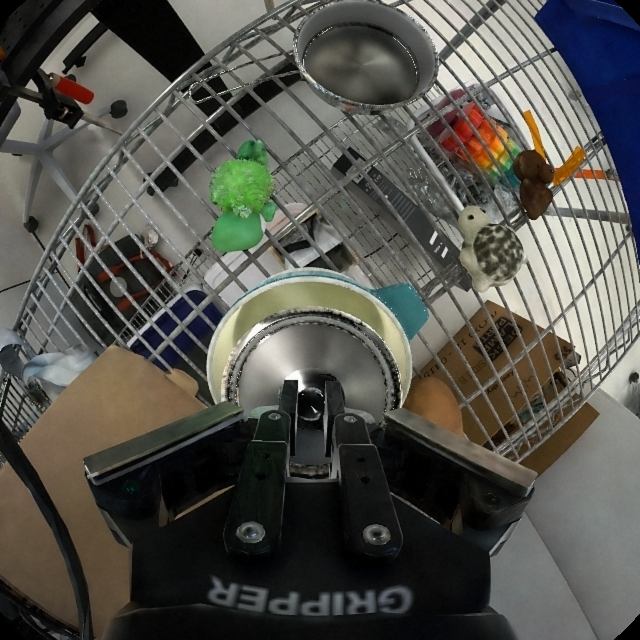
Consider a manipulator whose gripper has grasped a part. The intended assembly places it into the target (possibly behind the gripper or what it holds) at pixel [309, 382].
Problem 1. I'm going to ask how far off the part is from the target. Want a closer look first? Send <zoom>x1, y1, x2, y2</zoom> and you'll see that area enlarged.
<zoom>200, 190, 580, 570</zoom>
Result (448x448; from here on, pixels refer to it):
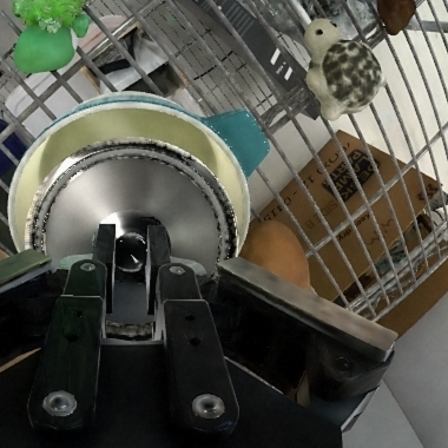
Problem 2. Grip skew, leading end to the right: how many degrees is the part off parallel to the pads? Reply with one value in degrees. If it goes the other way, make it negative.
1
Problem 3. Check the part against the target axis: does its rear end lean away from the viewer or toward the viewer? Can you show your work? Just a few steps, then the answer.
If it were straight, the part would be seen about 34° from end-on
It's seen about 15° from end-on
Its rear end leans 34 - 15 = 19° toward the viewer, so its leading end points away from the viewer
Answer: toward
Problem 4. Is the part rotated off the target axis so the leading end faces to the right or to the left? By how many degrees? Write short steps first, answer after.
Leading end at (131,245)
10 mm back along its center line: (131,251)
If it were straight, that would be at (131,258)
The difference has a component of 0.7 px to the left
At about 2.31 px/mm, that's 0.7 / 2.31 = 0.3 mm
Its rear end leans asin(0.3 / 10) = 2° that way, so its leading end points to the right
Answer: 2 degrees right
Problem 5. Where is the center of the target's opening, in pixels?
(129,227)
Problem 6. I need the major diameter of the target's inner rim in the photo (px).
235
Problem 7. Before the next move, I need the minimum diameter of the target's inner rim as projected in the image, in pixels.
204
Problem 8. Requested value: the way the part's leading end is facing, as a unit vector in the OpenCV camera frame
[-0.01, 0.00, 1.00]
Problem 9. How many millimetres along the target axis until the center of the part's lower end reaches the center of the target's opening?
16.2 mm
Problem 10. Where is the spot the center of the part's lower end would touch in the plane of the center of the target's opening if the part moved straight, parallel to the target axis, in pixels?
(130,227)
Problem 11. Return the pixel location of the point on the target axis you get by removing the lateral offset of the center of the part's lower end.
(129,245)
